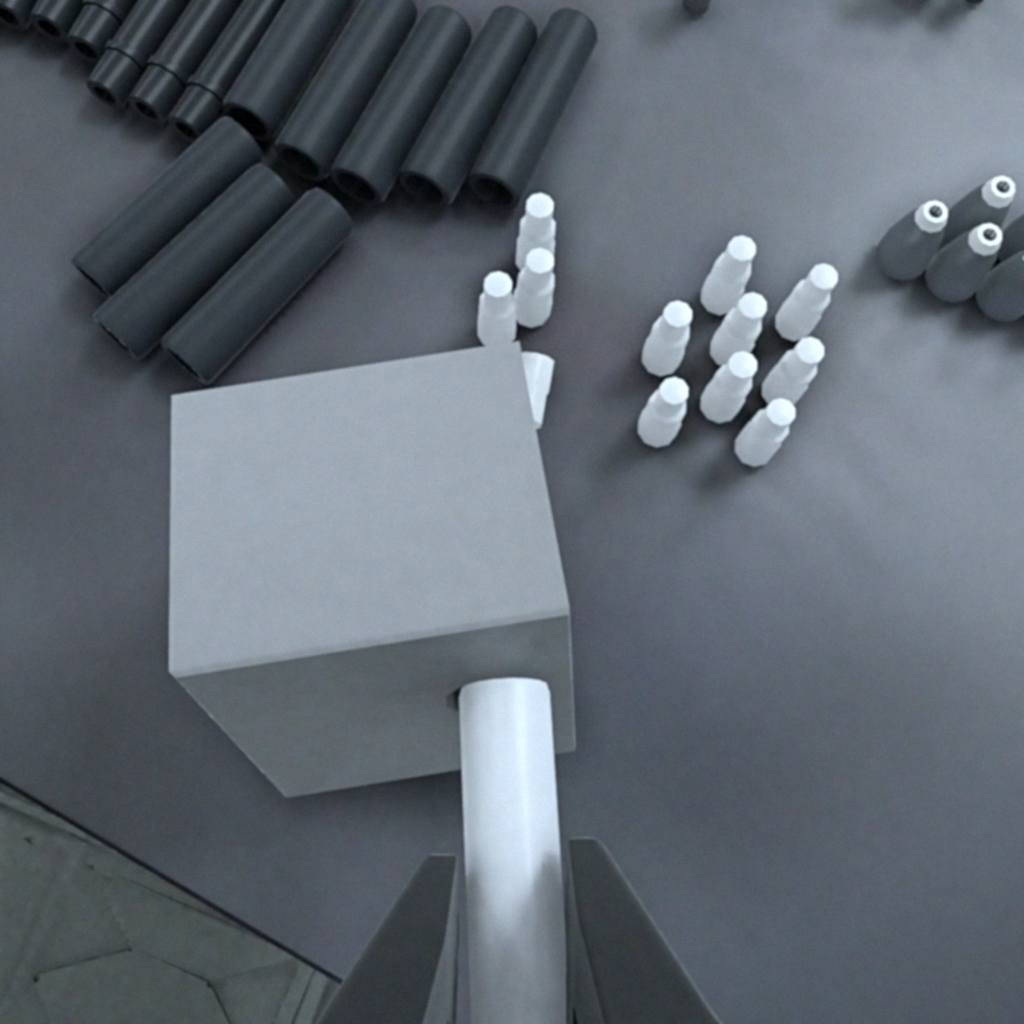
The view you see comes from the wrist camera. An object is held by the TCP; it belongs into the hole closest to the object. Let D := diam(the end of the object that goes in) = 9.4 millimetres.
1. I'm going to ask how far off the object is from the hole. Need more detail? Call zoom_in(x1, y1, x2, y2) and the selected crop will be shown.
zoom_in(200, 430, 780, 1010)
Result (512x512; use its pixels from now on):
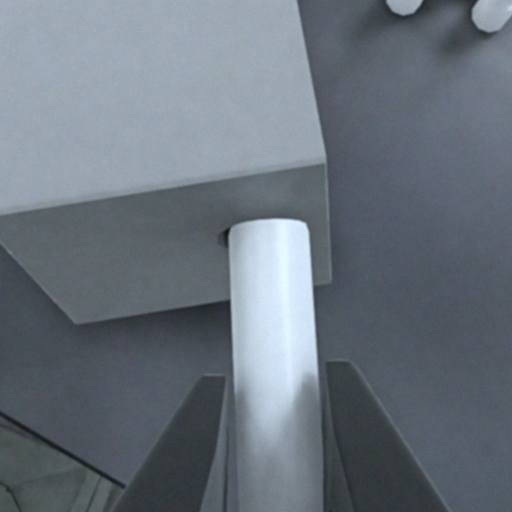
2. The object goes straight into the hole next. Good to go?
Not yet. Tilt the object's rear end 6 degrees to the right and 9 degrees nearer to the camera, pivoting on its leading end. Move the object 1.8 mm to the left and 9.2 mm further from the camera. Then guide it straight in.
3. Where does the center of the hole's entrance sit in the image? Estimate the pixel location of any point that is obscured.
(255, 235)
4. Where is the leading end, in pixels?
(268, 227)
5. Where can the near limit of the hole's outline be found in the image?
(252, 220)
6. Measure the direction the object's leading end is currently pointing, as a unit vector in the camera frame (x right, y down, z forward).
[-0.05, -0.94, 0.35]
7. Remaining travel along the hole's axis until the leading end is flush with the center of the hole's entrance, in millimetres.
2.6 mm
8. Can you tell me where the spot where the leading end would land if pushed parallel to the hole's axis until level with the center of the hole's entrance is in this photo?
(265, 206)
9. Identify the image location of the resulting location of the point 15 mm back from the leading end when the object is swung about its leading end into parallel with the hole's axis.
(287, 352)
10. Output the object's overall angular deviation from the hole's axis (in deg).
11 degrees
